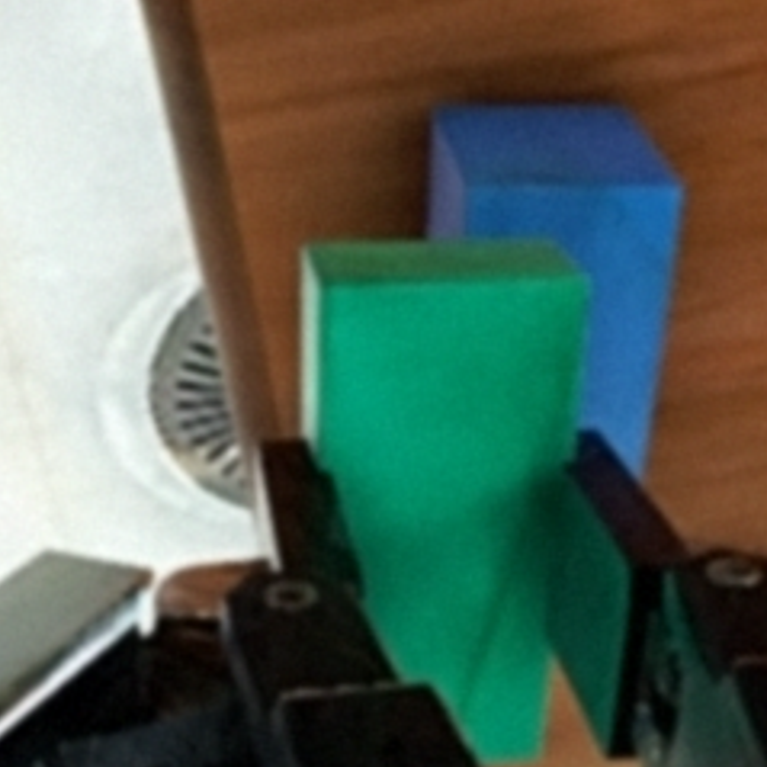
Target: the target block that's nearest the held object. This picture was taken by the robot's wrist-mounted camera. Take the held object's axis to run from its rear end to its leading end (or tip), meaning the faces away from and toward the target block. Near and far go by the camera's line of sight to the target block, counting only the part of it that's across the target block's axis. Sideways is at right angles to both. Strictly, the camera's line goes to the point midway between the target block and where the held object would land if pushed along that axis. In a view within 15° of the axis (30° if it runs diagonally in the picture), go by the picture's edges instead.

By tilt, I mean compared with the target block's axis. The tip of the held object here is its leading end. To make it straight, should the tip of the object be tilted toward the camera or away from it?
The tip should be tilted 7° toward the camera.
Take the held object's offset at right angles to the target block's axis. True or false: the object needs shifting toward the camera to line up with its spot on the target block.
False
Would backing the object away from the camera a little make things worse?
No
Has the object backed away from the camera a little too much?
No
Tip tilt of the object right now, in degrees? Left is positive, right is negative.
+5°
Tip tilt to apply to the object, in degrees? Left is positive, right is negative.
-5°
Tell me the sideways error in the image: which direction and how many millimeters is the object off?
Left, 20.5 mm
